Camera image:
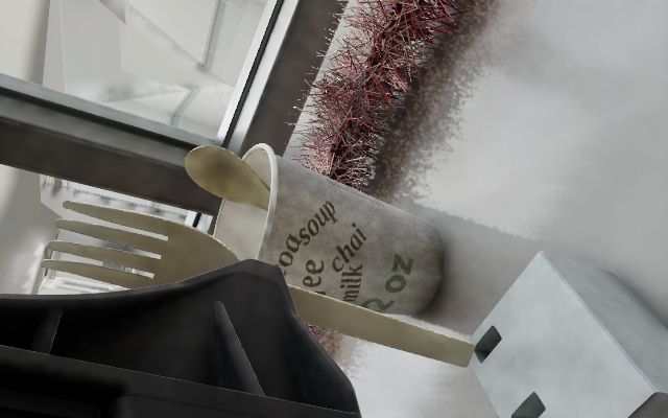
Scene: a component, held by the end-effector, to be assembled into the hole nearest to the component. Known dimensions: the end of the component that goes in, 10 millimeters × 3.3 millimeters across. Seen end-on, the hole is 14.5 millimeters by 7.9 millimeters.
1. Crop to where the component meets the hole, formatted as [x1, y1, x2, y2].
[410, 288, 540, 418]
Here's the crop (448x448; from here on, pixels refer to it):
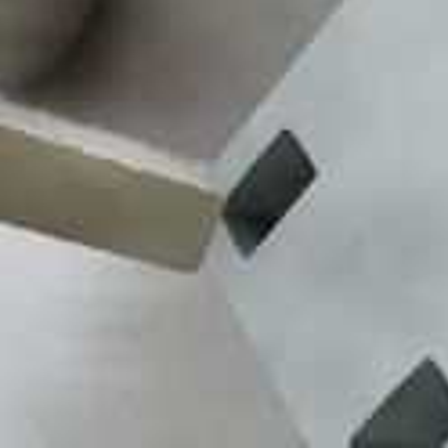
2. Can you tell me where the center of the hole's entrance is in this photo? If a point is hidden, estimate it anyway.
(266, 191)
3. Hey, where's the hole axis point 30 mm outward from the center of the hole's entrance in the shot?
(52, 151)
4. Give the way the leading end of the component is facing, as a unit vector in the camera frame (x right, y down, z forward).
[0.87, 0.33, 0.36]
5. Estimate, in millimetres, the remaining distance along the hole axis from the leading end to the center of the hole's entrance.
8.0 mm
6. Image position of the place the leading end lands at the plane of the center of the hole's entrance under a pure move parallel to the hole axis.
(259, 240)
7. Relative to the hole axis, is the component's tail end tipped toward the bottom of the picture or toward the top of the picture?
up
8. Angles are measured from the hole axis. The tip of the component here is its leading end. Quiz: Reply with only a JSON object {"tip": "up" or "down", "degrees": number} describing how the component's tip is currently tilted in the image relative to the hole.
{"tip": "down", "degrees": 5}
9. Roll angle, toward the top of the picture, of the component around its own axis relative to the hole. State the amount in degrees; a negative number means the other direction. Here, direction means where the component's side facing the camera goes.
25
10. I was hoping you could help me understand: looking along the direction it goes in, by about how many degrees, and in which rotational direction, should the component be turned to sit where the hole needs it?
25° clockwise
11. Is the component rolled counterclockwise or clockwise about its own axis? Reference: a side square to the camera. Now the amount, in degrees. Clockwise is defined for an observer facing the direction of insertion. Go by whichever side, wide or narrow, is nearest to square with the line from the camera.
clockwise, 13°
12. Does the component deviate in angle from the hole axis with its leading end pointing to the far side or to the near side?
near side
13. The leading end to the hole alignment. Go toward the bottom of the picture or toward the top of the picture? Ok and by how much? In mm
up, 5.4 mm
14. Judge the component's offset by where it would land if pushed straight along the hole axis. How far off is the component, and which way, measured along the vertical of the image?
5.4 mm toward the bottom
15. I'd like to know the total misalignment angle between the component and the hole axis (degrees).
6°
